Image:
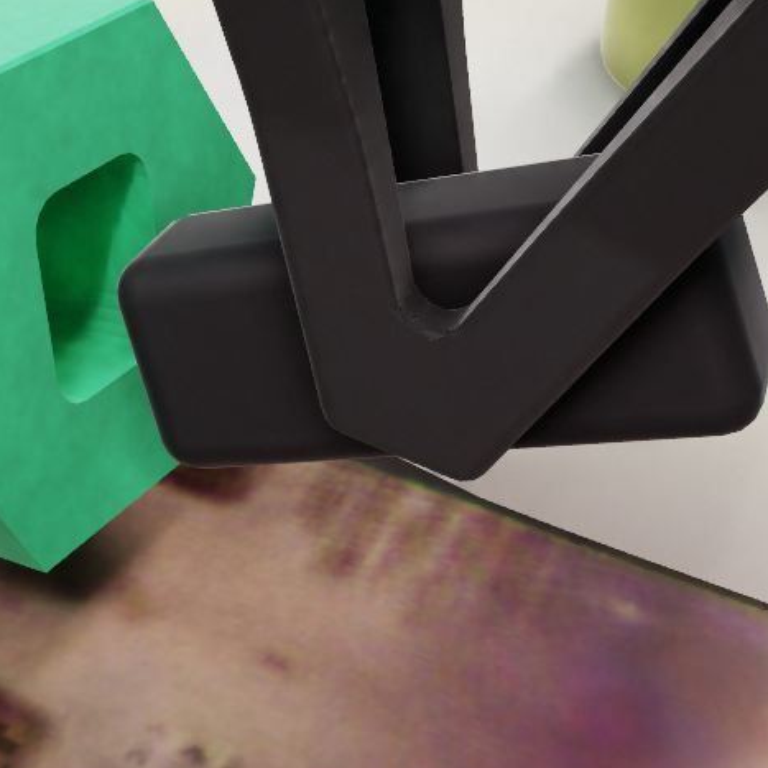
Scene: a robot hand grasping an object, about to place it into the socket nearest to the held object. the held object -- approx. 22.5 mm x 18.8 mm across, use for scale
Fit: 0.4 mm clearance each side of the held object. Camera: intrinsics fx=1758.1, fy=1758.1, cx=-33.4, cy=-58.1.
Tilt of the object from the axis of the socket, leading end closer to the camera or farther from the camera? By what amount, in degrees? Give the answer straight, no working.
6° closer

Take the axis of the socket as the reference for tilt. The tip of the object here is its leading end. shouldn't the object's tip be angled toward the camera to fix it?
no

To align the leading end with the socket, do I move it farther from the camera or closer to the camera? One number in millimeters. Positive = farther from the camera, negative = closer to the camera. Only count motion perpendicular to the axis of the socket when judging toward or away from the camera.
-2

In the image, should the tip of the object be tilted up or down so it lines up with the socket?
up

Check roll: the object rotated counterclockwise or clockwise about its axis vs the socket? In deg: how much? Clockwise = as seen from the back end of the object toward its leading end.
0°

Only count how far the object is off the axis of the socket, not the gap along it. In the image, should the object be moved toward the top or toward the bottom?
Top

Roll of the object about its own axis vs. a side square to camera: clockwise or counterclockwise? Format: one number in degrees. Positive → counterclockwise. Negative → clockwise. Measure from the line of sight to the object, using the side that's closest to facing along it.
21

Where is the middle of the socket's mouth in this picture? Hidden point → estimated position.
[104, 276]

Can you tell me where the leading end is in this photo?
[163, 341]

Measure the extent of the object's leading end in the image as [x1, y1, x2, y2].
[99, 219, 221, 472]

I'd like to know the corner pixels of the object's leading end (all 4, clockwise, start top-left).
[99, 281], [165, 219], [221, 397], [160, 472]

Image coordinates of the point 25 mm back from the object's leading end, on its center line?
[391, 317]

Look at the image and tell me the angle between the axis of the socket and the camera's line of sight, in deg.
53

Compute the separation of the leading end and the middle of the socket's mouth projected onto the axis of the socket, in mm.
7

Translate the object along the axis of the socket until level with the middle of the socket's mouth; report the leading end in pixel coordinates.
[107, 329]
